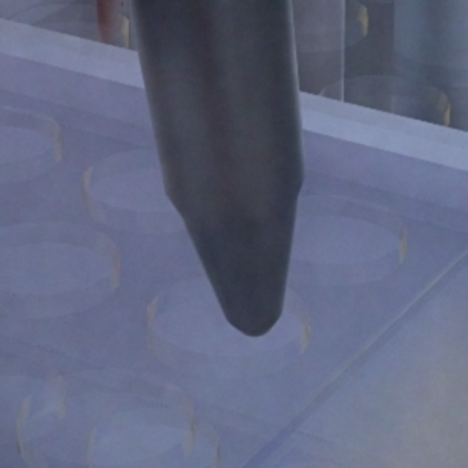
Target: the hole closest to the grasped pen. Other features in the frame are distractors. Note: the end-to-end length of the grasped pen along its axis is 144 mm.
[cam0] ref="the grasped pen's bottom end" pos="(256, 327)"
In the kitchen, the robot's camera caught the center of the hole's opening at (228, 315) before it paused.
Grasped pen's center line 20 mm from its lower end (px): (224, 99)
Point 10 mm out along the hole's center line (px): (233, 200)
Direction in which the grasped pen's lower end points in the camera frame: [0.13, 0.80, 0.58]
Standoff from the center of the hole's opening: 2.2 mm
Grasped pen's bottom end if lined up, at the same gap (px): (229, 290)
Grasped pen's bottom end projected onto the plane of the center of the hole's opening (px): (254, 352)

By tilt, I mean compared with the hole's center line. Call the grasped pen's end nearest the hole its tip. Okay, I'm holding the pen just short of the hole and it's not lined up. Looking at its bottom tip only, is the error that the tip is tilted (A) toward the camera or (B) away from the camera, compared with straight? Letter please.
B

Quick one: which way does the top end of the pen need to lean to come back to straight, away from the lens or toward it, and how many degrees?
Away from the lens, 7°

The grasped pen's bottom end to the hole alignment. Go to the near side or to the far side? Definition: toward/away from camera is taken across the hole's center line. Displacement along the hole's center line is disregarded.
Far side
